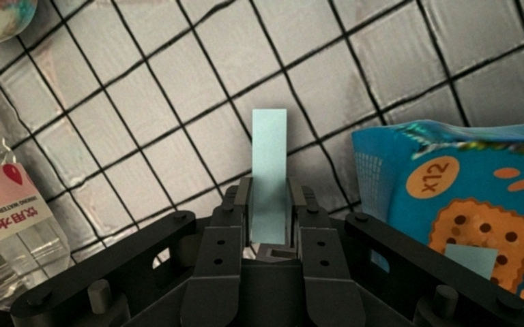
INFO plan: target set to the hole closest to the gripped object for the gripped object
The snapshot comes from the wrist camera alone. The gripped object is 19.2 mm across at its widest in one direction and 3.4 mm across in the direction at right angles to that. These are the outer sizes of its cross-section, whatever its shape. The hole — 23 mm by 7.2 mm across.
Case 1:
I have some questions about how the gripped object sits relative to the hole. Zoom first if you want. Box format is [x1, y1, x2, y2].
[190, 90, 390, 290]
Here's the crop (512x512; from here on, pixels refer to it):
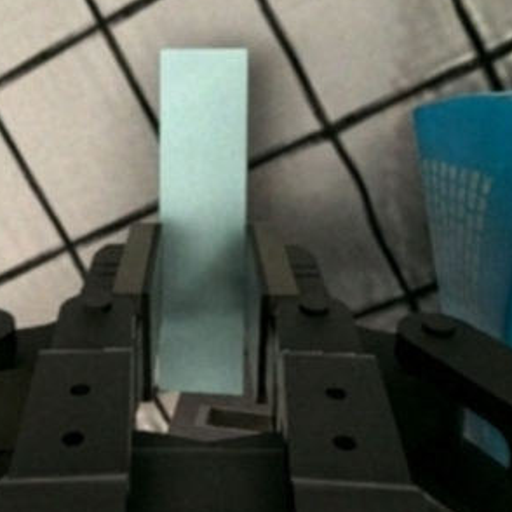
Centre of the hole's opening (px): (256, 422)
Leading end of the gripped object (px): (201, 389)
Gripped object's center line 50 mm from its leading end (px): (203, 169)
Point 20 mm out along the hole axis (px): (261, 343)
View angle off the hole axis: 56°
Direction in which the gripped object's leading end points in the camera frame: [-0.01, 1.00, 0.08]
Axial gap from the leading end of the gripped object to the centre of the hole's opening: 8 mm
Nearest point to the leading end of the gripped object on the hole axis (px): (258, 392)
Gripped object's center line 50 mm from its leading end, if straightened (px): (207, 176)
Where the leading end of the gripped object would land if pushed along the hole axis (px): (200, 419)
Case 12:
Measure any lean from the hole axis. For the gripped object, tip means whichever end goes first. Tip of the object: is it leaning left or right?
Right.
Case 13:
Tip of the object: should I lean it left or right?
Left.
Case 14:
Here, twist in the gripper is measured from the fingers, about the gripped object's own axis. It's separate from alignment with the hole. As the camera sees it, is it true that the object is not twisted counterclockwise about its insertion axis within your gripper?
Yes
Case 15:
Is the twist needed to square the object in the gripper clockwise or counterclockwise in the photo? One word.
counterclockwise
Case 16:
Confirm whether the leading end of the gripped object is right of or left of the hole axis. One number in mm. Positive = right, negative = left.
-13
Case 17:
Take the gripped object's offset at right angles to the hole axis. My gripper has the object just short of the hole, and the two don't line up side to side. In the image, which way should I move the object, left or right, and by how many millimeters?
Right, 13 mm
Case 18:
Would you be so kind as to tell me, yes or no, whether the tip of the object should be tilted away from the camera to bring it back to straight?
Yes
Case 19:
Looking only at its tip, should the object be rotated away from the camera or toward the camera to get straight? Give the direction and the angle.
Away from the camera, 12°
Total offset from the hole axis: 13 mm
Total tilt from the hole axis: 12°
